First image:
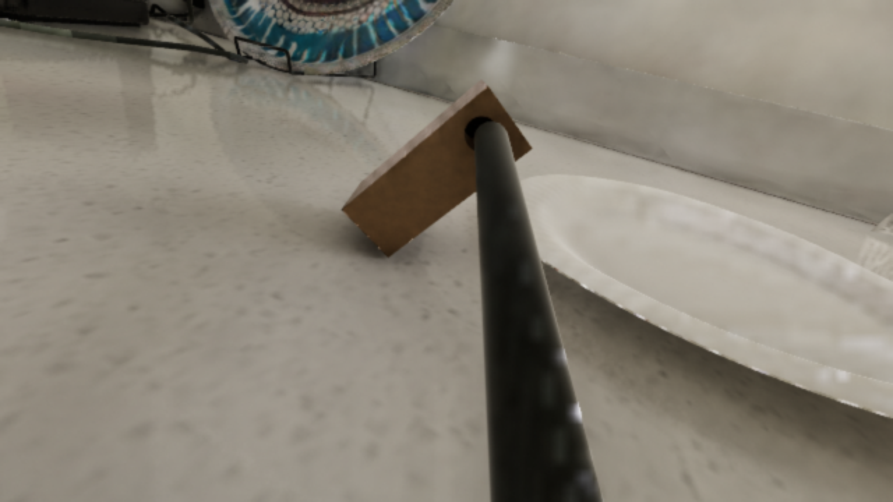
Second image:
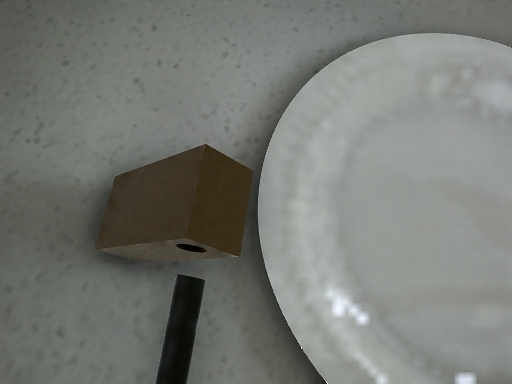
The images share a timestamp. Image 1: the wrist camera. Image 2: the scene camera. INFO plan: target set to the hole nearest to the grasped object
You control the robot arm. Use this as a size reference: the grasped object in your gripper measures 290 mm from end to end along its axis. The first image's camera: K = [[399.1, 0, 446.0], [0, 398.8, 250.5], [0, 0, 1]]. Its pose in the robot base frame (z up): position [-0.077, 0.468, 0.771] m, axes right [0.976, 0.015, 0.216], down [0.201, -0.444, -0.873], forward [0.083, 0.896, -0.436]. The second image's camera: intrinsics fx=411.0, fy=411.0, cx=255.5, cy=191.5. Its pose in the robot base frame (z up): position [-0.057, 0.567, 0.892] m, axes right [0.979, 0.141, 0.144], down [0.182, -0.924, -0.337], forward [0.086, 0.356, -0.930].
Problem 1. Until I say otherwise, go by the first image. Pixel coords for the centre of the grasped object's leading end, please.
[490, 138]
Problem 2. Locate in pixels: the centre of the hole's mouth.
[481, 134]
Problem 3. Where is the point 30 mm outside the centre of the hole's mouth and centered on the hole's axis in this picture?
[489, 156]
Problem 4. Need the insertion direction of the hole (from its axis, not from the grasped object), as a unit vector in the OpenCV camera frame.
[0.02, -0.44, 0.90]
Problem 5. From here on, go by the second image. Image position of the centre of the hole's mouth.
[191, 248]
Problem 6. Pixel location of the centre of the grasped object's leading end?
[191, 276]
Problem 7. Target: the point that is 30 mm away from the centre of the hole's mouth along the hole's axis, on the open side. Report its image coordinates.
[173, 339]
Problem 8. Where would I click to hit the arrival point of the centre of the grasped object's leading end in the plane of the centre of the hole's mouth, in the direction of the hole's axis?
[196, 248]
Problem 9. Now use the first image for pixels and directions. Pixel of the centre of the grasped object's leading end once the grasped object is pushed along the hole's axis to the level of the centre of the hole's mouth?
[488, 132]
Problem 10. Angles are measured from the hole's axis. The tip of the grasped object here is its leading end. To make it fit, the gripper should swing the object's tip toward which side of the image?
Left
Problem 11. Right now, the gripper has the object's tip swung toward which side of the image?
Right
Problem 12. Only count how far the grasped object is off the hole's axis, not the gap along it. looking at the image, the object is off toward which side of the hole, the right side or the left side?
the right side
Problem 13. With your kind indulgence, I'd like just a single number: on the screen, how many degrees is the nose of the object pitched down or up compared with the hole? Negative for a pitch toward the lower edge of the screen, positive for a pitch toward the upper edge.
+7.4°
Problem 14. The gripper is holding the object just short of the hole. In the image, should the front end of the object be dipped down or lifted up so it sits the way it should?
down
